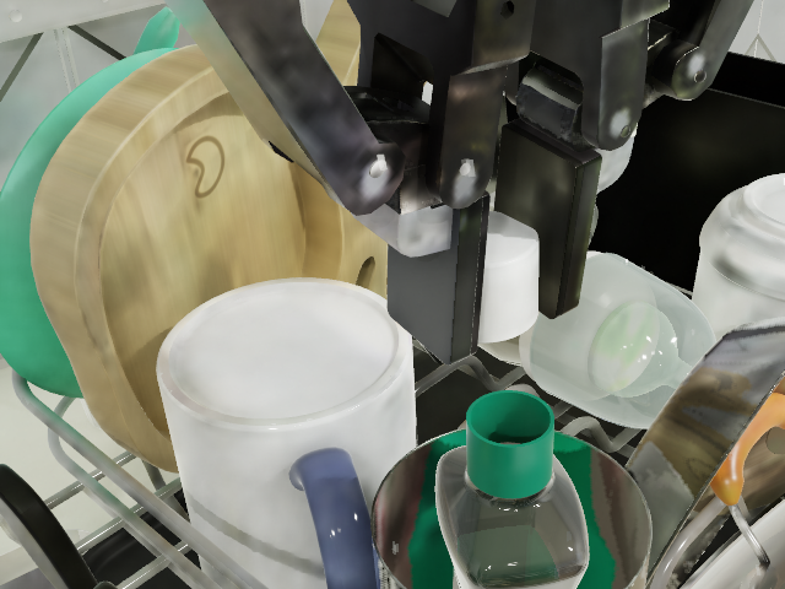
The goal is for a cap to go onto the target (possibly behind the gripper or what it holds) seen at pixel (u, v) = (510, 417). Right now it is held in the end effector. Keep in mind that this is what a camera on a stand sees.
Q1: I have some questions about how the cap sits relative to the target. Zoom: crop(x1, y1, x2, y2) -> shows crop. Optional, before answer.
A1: crop(350, 290, 610, 550)
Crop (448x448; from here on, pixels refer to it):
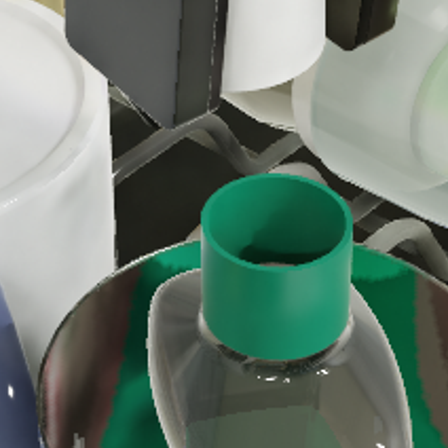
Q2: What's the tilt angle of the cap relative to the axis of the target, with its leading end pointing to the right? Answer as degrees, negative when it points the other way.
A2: 1
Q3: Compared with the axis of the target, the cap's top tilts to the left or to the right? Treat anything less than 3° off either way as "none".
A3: none
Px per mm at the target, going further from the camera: 4.9
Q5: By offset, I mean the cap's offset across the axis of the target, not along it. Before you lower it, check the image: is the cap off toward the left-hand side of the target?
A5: Yes
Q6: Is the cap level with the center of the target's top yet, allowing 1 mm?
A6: No
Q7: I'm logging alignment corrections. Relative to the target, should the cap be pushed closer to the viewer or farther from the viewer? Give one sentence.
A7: It should be pushed farther from the viewer.
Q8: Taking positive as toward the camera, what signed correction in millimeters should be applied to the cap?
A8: -3.8 mm
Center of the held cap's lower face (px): (228, 38)
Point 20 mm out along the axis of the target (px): (279, 98)
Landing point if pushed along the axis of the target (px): (227, 237)
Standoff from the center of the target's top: 31.6 mm
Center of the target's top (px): (276, 220)
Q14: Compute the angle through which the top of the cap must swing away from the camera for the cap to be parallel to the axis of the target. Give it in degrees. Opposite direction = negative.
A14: -1
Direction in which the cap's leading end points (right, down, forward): [0.06, 0.84, 0.53]
